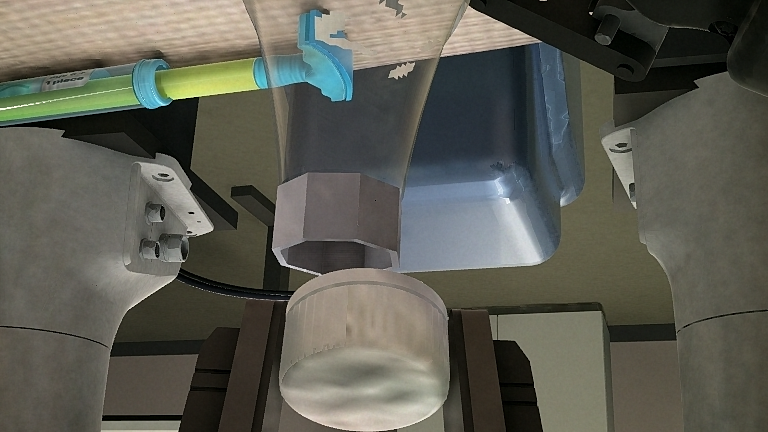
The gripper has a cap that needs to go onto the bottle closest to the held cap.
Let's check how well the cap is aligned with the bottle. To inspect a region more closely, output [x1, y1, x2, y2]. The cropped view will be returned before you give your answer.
[180, 92, 520, 432]
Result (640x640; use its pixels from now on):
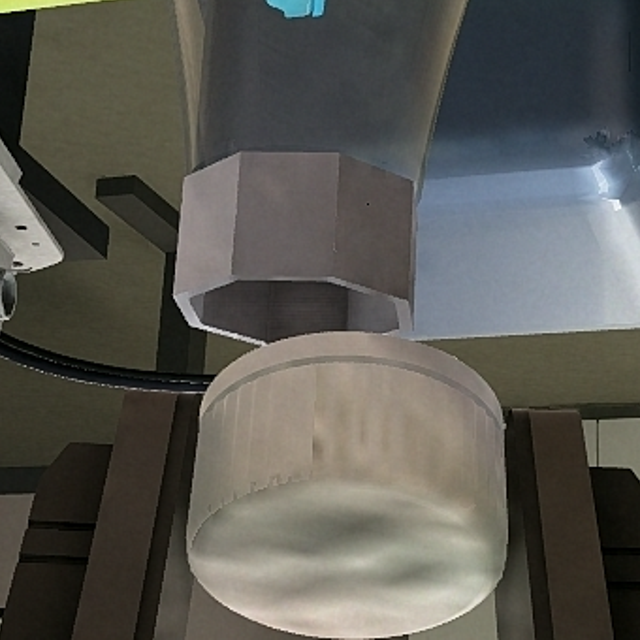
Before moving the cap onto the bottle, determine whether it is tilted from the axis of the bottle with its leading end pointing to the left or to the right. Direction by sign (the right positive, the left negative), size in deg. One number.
0
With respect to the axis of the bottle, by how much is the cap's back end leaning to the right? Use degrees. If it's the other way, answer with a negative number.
0
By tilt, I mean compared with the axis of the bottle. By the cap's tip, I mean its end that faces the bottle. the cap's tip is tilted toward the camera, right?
no
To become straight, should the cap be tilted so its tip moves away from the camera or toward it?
It should be tilted so its tip moves toward the camera.
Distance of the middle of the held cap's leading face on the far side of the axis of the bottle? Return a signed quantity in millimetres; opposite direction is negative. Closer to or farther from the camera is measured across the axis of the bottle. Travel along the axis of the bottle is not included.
+0.2
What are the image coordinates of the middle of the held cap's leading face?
(351, 424)
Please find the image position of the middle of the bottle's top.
(296, 314)
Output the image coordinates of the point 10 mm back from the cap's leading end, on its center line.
(348, 507)
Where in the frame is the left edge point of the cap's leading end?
(199, 416)
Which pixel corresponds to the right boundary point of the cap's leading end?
(502, 431)
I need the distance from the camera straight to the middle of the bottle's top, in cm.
17.4 cm
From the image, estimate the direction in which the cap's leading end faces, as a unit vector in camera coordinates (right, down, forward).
[0.02, -0.75, 0.66]
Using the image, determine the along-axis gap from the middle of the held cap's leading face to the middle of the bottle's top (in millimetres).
11.5
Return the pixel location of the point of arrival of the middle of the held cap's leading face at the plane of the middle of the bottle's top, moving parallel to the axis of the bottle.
(356, 318)
